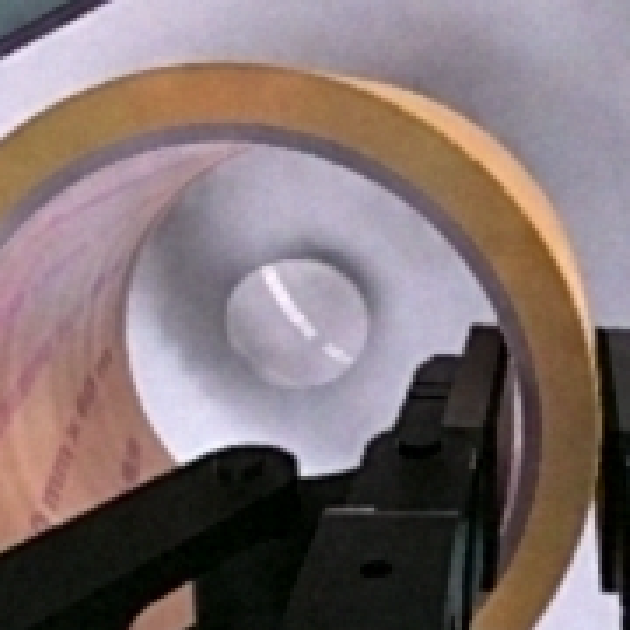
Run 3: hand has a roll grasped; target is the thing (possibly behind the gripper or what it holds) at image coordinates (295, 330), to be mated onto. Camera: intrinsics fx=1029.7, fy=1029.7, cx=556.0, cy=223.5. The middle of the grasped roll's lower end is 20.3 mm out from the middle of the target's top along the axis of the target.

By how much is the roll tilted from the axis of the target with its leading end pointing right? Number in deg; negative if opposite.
11
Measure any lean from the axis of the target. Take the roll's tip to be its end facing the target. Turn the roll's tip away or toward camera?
toward
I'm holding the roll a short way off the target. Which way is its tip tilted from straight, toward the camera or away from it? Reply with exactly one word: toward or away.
away
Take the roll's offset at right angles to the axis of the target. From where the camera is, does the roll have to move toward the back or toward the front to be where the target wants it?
back
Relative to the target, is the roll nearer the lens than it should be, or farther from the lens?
Nearer
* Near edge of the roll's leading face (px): (395, 86)
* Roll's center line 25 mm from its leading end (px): (295, 371)
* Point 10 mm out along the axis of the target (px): (290, 351)
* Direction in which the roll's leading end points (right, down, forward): [0.00, -0.11, 0.99]
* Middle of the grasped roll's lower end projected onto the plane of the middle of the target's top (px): (338, 294)
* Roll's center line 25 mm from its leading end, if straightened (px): (318, 403)
